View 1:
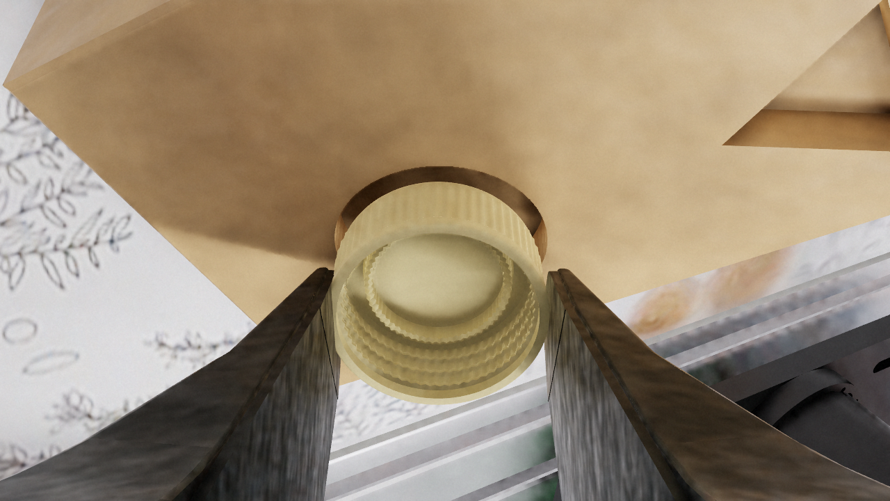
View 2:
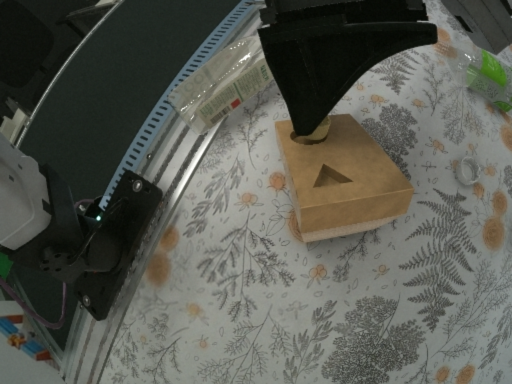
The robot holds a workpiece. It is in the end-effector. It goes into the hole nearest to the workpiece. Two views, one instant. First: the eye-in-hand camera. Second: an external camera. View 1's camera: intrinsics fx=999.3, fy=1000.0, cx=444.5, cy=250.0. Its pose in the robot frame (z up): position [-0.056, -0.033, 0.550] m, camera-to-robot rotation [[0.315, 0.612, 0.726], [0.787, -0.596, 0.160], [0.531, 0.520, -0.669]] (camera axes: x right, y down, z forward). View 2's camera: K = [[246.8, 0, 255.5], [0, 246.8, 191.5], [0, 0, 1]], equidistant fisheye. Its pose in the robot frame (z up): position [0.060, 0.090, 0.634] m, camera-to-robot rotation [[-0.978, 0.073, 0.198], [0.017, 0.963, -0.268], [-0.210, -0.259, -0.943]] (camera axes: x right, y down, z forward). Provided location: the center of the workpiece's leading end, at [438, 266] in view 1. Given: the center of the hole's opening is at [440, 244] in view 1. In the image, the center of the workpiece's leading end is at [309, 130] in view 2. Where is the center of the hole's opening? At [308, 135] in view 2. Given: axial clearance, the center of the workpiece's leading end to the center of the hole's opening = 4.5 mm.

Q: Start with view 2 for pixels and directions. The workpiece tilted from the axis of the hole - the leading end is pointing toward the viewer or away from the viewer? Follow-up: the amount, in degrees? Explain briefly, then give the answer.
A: Leading end at [309, 130]
10 mm back along its center line: [311, 120]
If it were straight, that would be at [308, 119]
The difference has a component of 0.4 px toward the viewer
At about 0.51 px/mm, that's 0.4 / 0.51 = 0.8 mm
Its tail end leans asin(0.8 / 10) = 5° that way, so its leading end points away from the viewer
So: Away, 5°

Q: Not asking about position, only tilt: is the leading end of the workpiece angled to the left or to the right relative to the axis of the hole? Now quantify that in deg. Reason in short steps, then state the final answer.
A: Leading end at [309, 130]
10 mm back along its center line: [311, 120]
If it were straight, that would be at [308, 119]
The difference has a component of 3.1 px to the right
At about 1.23 px/mm, that's 3.1 / 1.23 = 2.5 mm
Its tail end leans asin(2.5 / 10) = 14° that way, so its leading end points to the left
So: Left, 14°

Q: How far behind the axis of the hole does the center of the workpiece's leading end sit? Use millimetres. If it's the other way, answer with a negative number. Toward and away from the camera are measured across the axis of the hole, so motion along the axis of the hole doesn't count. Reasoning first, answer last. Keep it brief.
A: View 2: leading end at [309, 130], hole at [308, 135]
View 1: leading end at [438, 266], hole at [440, 244]
Let g be the gap along the axis, d the offset away from view 2's camera, and s the offset to the right in view 2
s ≈ 0.3 mm
In view 2 it looks 4.1 mm out along the axis: 0.88 g + 0.47 d = 4.1
In view 1 it looks -0.3 mm across the axis (right is positive): -0.96 d - 0.27 s = -0.3
Solving: g = 4.5 mm, d = 0.2 mm
So: 0.2
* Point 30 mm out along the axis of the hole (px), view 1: [437, 413]
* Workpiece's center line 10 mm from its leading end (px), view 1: [438, 305]
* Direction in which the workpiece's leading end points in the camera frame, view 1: [0.00, -0.53, 0.85]
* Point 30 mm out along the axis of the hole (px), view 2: [307, 101]
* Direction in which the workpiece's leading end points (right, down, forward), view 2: [-0.10, 0.67, 0.73]
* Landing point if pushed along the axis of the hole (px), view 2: [309, 135]
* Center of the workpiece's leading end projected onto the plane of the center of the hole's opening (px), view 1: [438, 243]

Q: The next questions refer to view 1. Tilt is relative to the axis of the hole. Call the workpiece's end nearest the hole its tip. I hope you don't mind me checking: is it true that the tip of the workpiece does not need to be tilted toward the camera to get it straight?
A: No

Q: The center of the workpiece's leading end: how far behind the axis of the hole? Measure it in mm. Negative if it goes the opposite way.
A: -0.2
